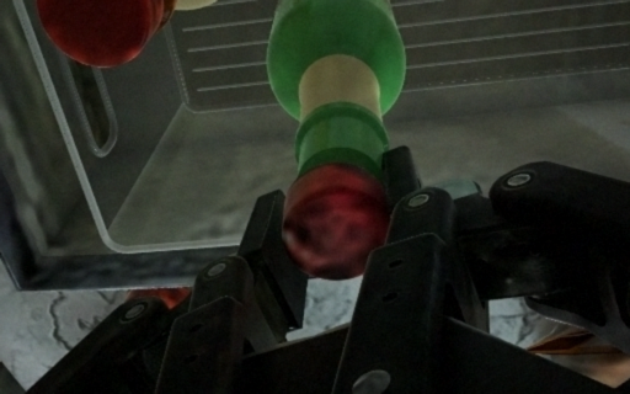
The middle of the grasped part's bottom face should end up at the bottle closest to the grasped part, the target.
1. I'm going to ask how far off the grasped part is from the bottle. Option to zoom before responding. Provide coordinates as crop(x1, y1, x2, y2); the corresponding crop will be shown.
crop(260, 90, 440, 270)
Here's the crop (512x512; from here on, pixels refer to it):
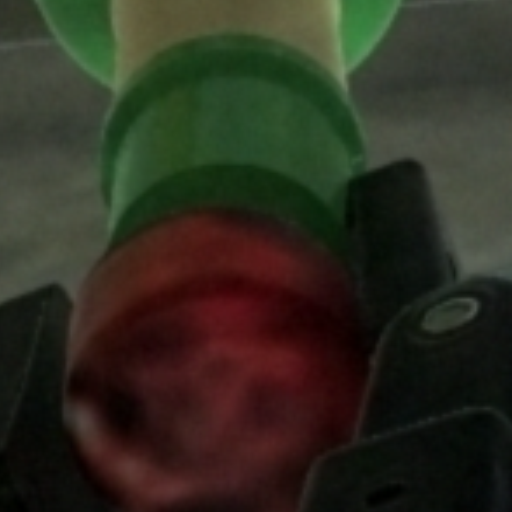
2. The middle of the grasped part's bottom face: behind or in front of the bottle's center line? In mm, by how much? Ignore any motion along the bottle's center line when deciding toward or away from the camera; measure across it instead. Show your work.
Leading end at [215, 337], bottle at [229, 274]
Gap along the axis ≈ 7.2 mm
Pushed straight on, it lands at [218, 292]
Its miss has a component of 17.9 px away from the viewer
Scale that way ≈ 10.02 px/mm
Offset = 17.9 / 10.02 = 1.8 mm
So: behind, 1.8 mm
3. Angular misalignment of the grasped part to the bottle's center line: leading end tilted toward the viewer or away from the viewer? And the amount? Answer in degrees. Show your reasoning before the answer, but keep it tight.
If it were straight, the grasped part would be seen about 33° from end-on
It's seen about 31° from end-on
Its rear end leans 33 - 31 = 2° toward the viewer, so its leading end points away from the viewer
So: away, 2°
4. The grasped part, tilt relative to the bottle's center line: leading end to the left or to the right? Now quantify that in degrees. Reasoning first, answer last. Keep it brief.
Leading end at [215, 337]
10 mm back along its center line: [222, 402]
If it were straight, that would be at [212, 407]
The difference has a component of 10.0 px to the right
At about 12.77 px/mm, that's 10.0 / 12.77 = 0.8 mm
Its rear end leans asin(0.8 / 10) = 5° that way, so its leading end points to the left
So: left, 5°
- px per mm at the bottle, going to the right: 11.7
